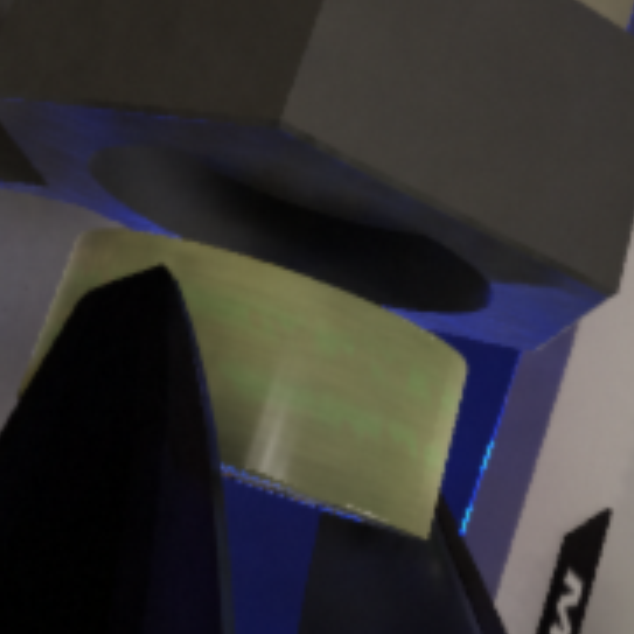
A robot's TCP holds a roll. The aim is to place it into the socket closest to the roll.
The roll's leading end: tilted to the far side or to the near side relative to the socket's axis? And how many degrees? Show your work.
If it were straight, the roll would be seen about 81° from end-on
It's seen about 81° from end-on
Its rear end leans 81 - 81 = 0°
Final answer: 0°
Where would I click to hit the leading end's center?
[270, 307]
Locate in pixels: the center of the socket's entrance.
[286, 237]
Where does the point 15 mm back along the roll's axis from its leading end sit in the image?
[224, 443]
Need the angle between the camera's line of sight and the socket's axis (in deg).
78°
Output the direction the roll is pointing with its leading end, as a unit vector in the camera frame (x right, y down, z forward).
[0.30, -0.88, 0.36]
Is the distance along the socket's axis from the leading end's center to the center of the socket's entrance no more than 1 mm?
No
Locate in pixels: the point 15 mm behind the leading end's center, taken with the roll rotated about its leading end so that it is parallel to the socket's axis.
[223, 443]
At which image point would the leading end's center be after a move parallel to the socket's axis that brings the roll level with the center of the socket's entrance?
[297, 228]
